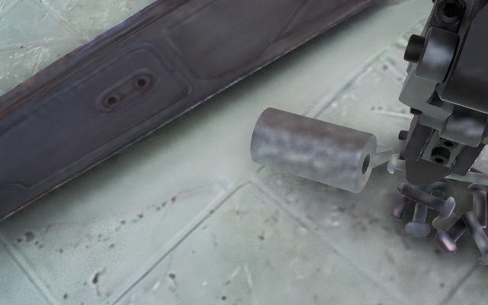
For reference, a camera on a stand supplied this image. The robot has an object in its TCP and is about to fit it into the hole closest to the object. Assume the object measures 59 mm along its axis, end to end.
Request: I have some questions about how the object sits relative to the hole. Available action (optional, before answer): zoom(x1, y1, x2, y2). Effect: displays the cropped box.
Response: zoom(330, 90, 470, 230)
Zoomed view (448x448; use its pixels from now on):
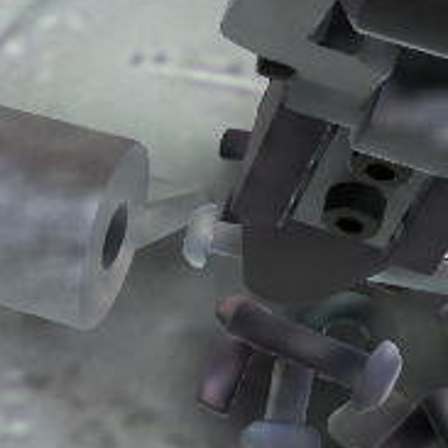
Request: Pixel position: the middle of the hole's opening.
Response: (115, 236)
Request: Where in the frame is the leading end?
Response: (183, 232)
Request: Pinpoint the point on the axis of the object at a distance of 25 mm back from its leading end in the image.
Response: (412, 272)
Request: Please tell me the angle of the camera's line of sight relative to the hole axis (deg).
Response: 76°
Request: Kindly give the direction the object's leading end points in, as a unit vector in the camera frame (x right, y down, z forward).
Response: [-0.93, -0.17, 0.32]
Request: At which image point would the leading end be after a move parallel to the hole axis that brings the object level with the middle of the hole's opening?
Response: (123, 215)
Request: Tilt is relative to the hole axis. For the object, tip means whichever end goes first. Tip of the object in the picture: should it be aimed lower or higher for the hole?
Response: higher
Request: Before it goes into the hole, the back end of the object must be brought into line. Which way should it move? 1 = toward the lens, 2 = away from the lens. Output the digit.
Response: 1
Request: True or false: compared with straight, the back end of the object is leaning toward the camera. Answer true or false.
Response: false
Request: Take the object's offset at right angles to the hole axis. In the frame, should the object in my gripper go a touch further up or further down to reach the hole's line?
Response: down
